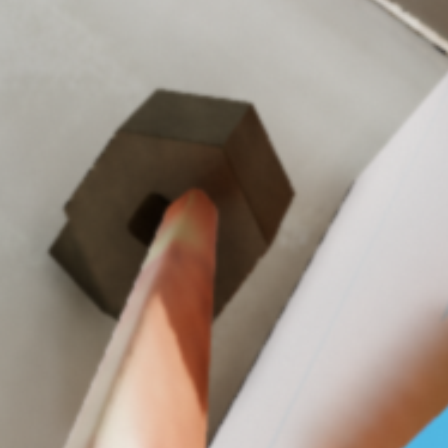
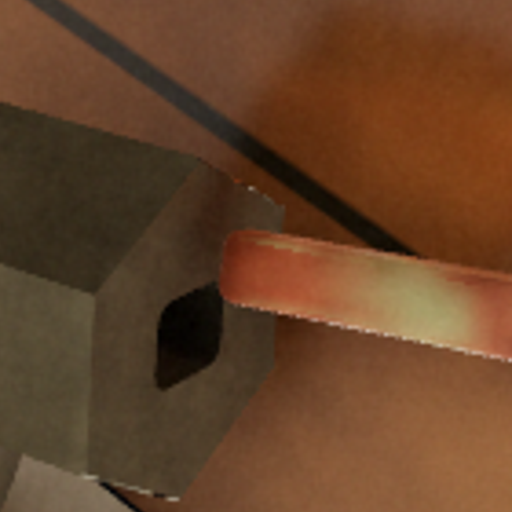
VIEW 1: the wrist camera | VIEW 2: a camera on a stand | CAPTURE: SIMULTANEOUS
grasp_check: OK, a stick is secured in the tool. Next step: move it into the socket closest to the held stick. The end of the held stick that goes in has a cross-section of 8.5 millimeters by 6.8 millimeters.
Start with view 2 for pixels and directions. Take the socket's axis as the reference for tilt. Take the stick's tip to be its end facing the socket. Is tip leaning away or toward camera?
toward

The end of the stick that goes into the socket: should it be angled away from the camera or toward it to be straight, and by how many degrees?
Away from the camera, 7°

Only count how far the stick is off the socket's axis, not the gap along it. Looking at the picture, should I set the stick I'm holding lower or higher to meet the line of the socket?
lower

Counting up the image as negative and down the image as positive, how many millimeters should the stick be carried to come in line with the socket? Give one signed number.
+7 mm

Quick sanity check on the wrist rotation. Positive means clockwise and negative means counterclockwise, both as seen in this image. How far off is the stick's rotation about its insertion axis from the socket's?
15°

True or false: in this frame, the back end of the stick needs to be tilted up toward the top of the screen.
False
